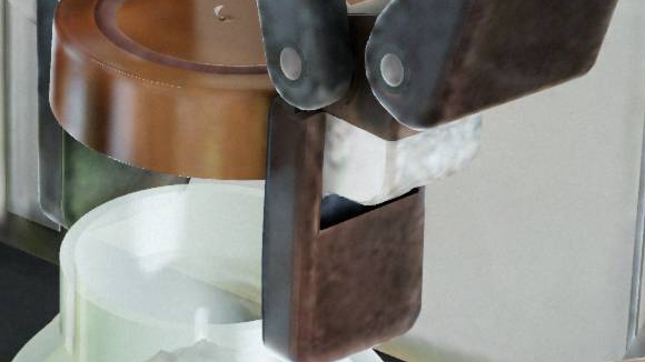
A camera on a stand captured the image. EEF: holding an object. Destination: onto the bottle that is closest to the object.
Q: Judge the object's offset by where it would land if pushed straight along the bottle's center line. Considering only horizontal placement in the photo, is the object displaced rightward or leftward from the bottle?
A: It's displaced rightward.

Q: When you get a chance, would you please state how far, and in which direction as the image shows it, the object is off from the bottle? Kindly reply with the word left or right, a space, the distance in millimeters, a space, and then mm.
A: right 1.6 mm

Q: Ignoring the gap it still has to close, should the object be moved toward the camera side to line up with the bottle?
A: Yes

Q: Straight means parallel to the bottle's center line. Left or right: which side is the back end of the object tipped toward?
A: Right

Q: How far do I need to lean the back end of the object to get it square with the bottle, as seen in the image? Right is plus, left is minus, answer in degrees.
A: -2°

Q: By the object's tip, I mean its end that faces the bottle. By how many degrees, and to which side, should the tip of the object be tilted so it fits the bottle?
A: 2° to the right

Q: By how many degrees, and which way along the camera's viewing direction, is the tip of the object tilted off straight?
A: 4° toward the camera

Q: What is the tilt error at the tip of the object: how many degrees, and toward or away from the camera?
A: 4° toward the camera
